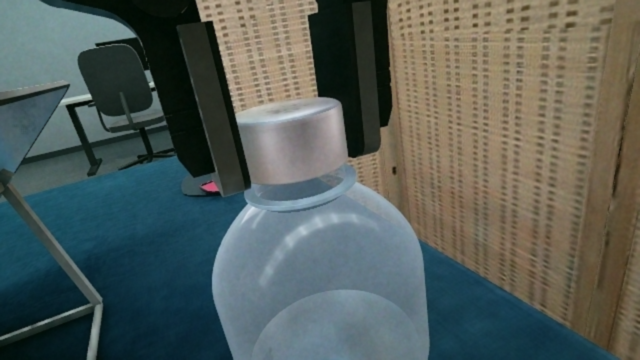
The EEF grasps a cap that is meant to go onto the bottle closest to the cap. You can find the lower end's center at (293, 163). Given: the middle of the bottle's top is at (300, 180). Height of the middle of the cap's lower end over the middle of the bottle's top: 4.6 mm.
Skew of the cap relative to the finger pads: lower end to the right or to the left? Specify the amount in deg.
0 degrees
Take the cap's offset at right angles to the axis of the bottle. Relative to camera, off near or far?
Far
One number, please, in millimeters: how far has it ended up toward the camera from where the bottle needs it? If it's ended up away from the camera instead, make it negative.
-2 mm
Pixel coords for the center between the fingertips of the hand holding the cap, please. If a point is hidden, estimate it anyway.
(289, 141)
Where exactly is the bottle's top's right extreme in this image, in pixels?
(355, 168)
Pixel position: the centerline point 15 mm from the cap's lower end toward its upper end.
(283, 108)
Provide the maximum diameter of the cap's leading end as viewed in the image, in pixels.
111 px
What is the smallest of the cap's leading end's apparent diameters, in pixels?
35 px
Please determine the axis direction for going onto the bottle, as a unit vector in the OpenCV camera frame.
[0.17, 0.92, 0.36]
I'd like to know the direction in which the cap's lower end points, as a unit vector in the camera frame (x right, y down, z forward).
[0.15, 0.92, 0.36]
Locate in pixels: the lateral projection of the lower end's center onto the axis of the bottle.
(296, 164)
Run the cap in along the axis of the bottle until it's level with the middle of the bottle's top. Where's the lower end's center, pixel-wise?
(296, 178)
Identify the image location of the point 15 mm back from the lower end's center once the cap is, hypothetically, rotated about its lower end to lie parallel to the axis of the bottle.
(282, 109)
